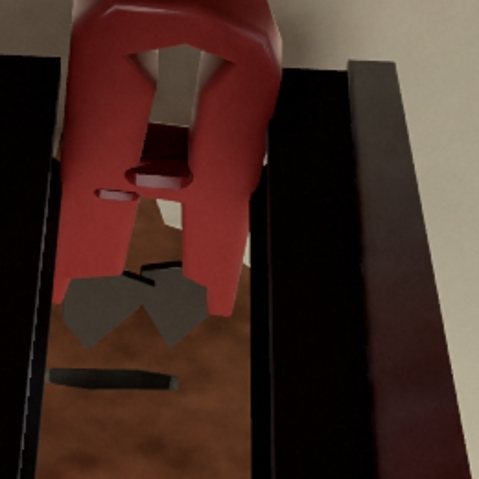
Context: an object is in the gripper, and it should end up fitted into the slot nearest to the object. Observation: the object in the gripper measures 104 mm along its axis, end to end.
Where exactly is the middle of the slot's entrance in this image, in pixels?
(110, 379)
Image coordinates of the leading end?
(128, 346)
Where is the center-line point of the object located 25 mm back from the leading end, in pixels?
(138, 295)
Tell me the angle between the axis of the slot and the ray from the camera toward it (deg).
33
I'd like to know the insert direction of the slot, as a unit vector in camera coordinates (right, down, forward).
[-0.06, 0.68, 0.73]
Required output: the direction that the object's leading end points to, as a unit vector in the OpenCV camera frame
[-0.01, 0.42, 0.91]
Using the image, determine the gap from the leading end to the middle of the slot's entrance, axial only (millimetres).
18
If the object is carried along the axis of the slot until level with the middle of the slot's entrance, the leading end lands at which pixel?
(117, 410)
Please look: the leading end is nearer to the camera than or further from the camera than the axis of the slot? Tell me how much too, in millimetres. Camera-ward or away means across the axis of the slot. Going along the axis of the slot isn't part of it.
5 mm nearer
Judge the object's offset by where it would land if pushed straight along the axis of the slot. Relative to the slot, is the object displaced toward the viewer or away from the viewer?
Toward the viewer
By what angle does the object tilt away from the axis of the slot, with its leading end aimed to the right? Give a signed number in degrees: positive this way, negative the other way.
0
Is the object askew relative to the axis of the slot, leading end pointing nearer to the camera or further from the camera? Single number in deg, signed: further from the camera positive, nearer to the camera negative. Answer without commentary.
19
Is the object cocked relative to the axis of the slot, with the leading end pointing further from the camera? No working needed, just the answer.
yes
